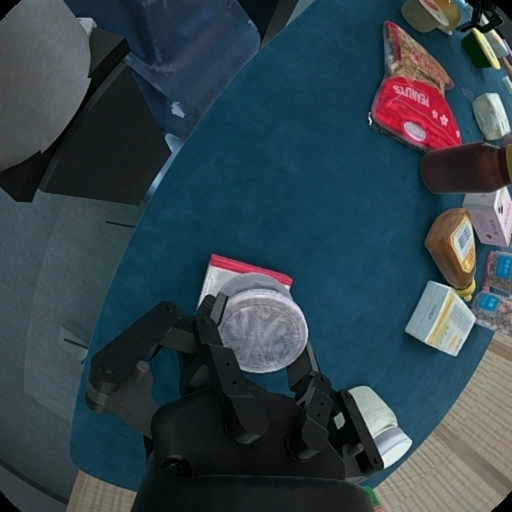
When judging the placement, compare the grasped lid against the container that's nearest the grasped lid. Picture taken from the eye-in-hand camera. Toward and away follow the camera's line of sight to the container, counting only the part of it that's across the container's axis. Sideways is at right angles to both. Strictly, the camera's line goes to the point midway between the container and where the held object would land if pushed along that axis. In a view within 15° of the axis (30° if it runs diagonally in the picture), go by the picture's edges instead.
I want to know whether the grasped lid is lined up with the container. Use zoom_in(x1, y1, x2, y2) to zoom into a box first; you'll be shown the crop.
zoom_in(180, 240, 310, 370)
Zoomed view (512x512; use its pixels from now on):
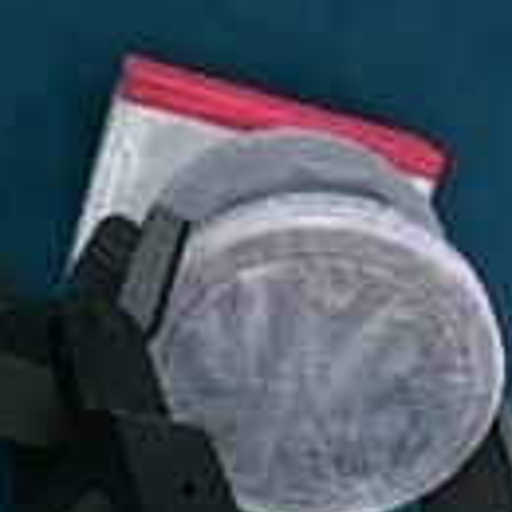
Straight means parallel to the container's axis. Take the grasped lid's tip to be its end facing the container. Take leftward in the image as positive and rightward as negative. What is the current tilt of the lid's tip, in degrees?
-14°
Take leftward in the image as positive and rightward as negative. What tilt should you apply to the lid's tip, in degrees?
14°
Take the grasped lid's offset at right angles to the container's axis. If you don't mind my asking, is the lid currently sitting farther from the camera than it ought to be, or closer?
farther
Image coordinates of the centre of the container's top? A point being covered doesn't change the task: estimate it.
(303, 315)
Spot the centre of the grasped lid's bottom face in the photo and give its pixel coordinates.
(315, 357)
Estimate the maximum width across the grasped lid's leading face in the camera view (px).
358 px
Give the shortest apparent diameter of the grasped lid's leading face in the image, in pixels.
296 px
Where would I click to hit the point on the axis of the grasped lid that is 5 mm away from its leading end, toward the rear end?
(315, 373)
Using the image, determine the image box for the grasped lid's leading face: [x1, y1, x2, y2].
[136, 194, 494, 490]
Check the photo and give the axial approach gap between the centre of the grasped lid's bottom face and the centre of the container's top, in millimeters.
9.3 mm
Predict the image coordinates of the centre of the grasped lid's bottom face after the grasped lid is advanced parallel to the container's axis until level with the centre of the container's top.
(304, 334)
